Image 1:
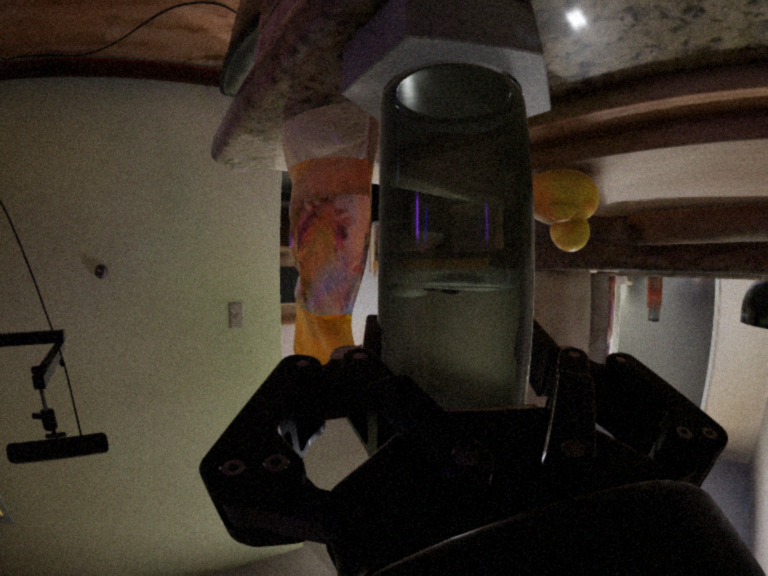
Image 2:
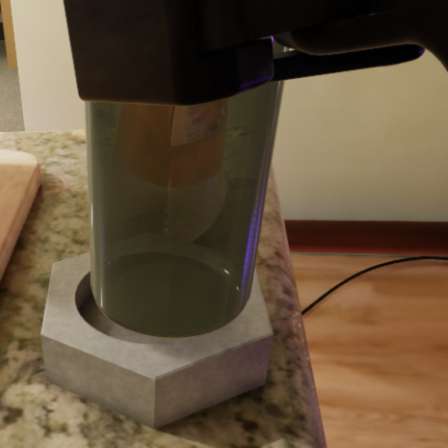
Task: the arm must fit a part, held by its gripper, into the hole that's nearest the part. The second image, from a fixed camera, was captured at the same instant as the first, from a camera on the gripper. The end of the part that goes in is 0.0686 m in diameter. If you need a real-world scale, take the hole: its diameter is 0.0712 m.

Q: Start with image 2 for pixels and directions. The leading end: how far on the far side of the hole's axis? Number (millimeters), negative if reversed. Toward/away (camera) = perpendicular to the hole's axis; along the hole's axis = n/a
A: -7
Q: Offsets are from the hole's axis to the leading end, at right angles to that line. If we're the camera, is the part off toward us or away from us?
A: toward us
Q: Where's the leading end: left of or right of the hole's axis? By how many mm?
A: right, 7 mm
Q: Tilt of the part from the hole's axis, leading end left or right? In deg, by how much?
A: left, 1°
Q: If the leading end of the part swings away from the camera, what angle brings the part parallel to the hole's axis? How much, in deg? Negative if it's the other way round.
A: 0
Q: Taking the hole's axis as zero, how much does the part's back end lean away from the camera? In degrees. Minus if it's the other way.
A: 0
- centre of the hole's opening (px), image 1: (452, 97)
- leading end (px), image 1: (452, 94)
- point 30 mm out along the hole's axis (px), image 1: (456, 150)
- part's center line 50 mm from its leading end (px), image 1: (456, 192)
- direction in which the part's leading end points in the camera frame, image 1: [0.01, -1.00, -0.04]
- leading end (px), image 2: (168, 296)
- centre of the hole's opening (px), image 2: (151, 294)
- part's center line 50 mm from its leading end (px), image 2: (174, 196)
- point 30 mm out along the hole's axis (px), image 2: (152, 238)
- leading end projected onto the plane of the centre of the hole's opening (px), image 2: (167, 303)
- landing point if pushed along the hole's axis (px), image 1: (451, 88)
